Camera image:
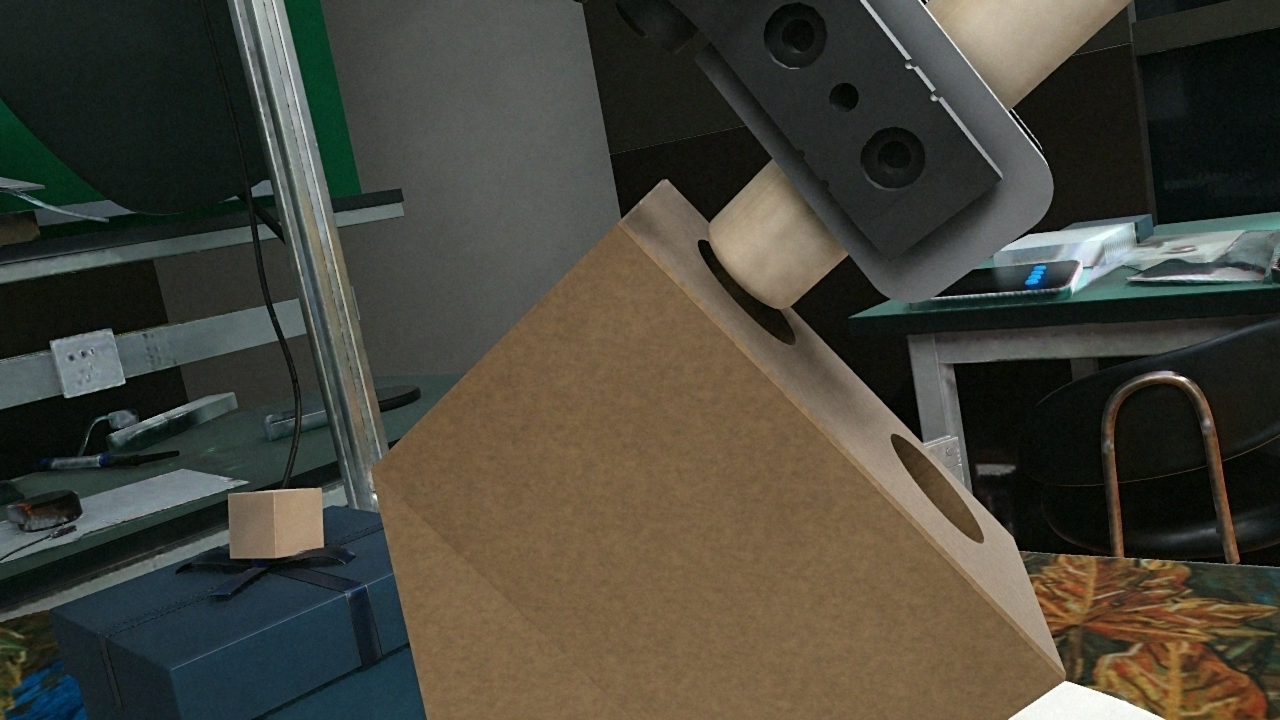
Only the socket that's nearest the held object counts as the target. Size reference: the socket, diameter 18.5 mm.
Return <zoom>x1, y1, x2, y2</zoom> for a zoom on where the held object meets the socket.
<zoom>560, 20, 1090, 550</zoom>
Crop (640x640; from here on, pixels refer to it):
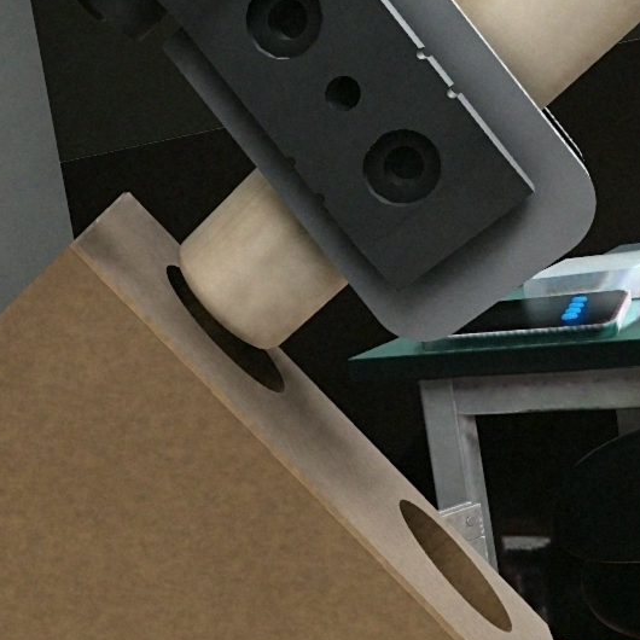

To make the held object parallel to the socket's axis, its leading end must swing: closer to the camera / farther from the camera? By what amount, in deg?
6° closer

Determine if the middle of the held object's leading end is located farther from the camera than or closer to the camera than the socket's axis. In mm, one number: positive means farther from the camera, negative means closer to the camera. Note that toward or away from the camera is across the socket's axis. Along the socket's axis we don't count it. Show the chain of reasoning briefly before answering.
Leading end at (222, 302), socket at (226, 328)
Gap along the axis ≈ 2.0 mm
Pushed straight in, it lands at (208, 314)
Its miss has a component of 3.4 px closer to the camera
Scale that way ≈ 1.88 px/mm
Offset = 3.4 / 1.88 = 1.8 mm
Answer: -1.8

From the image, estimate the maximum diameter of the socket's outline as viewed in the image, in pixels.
171

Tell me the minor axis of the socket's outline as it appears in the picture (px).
35

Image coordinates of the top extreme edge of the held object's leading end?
(174, 251)

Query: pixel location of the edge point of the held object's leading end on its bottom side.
(270, 353)

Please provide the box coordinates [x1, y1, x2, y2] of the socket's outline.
[166, 265, 284, 392]

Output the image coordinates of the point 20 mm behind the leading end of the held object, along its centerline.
(361, 170)

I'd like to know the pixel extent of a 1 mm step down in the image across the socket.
9.2

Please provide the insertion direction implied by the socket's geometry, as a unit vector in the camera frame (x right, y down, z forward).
[-0.70, 0.65, 0.31]

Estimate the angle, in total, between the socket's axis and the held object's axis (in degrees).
6
